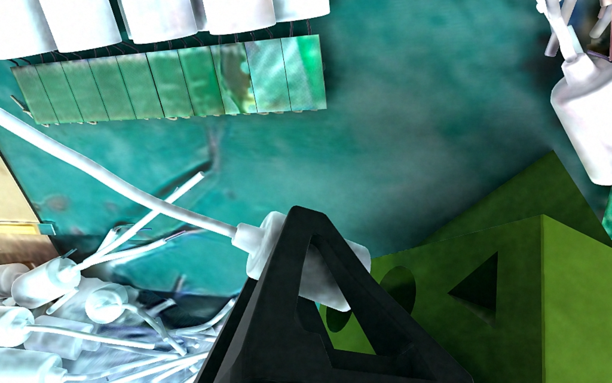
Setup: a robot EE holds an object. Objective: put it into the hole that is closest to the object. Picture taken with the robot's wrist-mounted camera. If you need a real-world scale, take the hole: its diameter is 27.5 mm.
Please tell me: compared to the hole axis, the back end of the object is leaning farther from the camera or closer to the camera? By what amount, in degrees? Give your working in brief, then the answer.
Leading end at (352, 278)
50 mm back along its center line: (236, 233)
If it were straight, that would be at (236, 237)
The difference has a component of 1.7 px farther from the camera
At about 0.54 px/mm, that's 1.7 / 0.54 = 3.1 mm
Its back end leans asin(3.1 / 50) = 4° that way, so its leading end points closer to the camera
Answer: 4° farther
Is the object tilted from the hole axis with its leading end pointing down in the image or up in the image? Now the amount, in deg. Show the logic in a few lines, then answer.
Leading end at (352, 278)
50 mm back along its center line: (236, 233)
If it were straight, that would be at (236, 237)
The difference has a component of 3.9 px up in the image
At about 2.77 px/mm, that's 3.9 / 2.77 = 1.4 mm
Its back end leans asin(1.4 / 50) = 2° that way, so its leading end points down in the image
Answer: 2° down
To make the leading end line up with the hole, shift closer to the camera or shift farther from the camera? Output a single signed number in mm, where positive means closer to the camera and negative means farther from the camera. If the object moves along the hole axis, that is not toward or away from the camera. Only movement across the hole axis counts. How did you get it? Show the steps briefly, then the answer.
Leading end at (352, 278), hole at (393, 298)
Gap along the axis ≈ 18.6 mm
Pushed straight in, it lands at (390, 291)
Its miss has a component of 4.5 px farther from the camera
Scale that way ≈ 1.41 px/mm
Offset = 4.5 / 1.41 = 3.2 mm
Answer: 3.2
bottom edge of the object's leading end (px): (341, 311)
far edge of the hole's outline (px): (376, 292)
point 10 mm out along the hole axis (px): (373, 291)
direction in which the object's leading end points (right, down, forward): [0.89, 0.39, 0.25]
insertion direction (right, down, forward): [0.88, 0.36, 0.31]
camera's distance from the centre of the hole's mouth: 17.5 cm
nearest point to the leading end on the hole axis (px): (354, 285)
